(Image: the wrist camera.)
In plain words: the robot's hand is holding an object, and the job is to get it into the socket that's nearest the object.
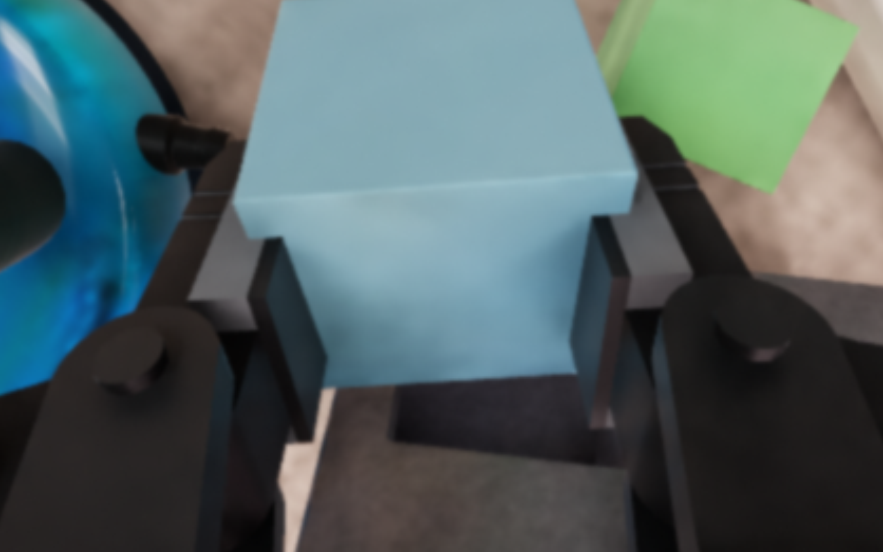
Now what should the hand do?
Tilt the object's rear end 5° right and 11° farther from the camera, pivoting on its leading end. Turn it 7° clockwise, as seen from its rear end. Move the object 12 mm right and 5 mm farther from the camera. Then slide it straight in.
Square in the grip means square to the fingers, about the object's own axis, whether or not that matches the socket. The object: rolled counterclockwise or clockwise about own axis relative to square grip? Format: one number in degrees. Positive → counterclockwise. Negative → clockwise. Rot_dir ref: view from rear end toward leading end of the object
1
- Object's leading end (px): [446, 271]
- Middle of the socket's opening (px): [511, 356]
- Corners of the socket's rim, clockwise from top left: [414, 268], [608, 290], [639, 471], [385, 440]
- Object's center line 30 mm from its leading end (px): [435, 111]
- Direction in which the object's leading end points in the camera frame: [0.05, 0.67, 0.74]
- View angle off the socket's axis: 39°
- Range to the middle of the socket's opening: 11.2 cm
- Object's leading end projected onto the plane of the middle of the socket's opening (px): [436, 364]
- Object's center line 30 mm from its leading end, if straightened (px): [468, 86]
